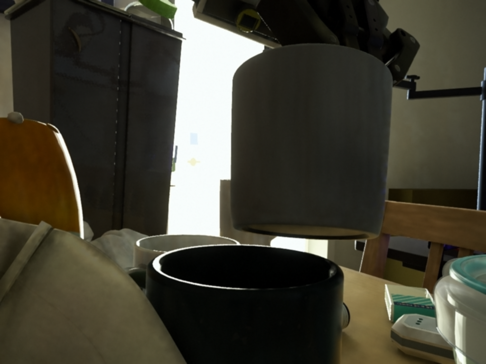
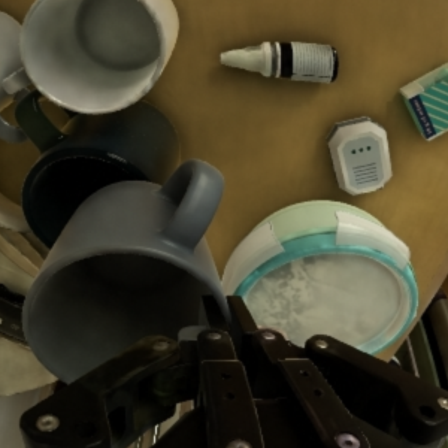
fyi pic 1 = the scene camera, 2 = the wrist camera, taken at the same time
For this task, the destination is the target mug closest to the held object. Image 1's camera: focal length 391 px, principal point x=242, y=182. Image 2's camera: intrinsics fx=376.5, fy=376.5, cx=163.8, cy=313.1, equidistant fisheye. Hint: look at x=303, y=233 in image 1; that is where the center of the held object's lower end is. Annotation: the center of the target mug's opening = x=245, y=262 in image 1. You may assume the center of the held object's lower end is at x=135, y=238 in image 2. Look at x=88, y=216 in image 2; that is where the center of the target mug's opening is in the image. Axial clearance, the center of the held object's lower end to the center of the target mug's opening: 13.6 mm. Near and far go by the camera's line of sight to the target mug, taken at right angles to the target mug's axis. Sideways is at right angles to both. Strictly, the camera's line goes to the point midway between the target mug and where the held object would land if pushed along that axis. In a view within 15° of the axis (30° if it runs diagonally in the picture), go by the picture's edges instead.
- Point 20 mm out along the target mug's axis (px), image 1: x=246, y=222
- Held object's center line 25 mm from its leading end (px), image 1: x=305, y=186
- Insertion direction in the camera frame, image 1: [-0.03, 1.00, 0.03]
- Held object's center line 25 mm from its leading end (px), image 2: x=133, y=261
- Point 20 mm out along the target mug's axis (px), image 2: x=79, y=236
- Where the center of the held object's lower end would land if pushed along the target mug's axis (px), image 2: x=139, y=224
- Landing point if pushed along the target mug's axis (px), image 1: x=302, y=258
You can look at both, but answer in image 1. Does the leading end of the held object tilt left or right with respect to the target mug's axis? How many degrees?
1° left
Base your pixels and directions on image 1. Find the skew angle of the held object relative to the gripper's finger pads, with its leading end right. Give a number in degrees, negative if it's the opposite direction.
1
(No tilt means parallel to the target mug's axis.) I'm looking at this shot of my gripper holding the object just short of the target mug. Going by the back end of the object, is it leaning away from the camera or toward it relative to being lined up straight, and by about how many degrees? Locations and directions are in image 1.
Away from the camera, 14°
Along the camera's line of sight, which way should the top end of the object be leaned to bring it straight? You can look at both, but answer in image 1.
Toward the camera
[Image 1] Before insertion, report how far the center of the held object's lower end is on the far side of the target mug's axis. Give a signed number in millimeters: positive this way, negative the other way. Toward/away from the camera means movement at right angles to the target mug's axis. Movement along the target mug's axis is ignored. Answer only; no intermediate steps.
14
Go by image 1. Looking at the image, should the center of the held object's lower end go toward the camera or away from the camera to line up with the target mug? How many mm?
14 mm toward
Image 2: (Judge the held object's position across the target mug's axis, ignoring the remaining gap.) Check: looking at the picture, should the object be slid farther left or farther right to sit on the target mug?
Farther left
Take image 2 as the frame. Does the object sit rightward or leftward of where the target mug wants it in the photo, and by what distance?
Rightward, 32 mm
